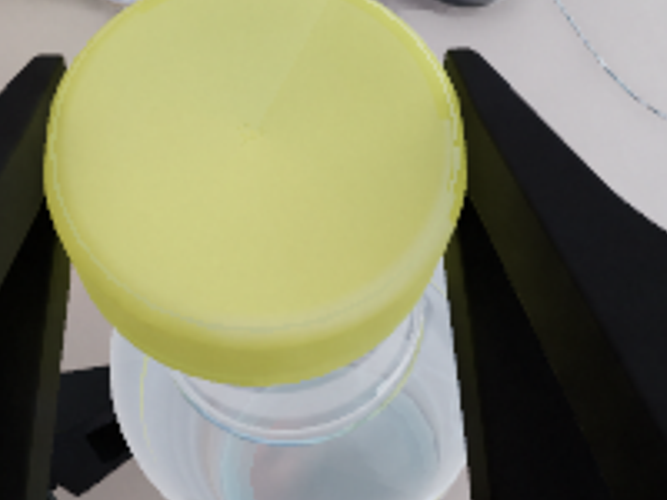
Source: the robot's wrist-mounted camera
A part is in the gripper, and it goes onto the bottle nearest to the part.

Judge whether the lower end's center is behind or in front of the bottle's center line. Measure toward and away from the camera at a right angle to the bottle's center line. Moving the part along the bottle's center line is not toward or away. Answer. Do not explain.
in front

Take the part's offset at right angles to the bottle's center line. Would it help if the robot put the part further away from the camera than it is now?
Yes

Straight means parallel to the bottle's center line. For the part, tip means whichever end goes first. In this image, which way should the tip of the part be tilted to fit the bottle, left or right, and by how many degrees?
Right, 6 degrees

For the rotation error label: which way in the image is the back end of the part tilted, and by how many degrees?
Right, 6°
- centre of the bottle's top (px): (276, 263)
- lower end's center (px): (256, 205)
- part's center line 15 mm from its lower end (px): (254, 147)
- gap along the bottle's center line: 28 mm
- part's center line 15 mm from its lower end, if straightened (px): (239, 149)
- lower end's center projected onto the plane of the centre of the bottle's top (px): (278, 281)
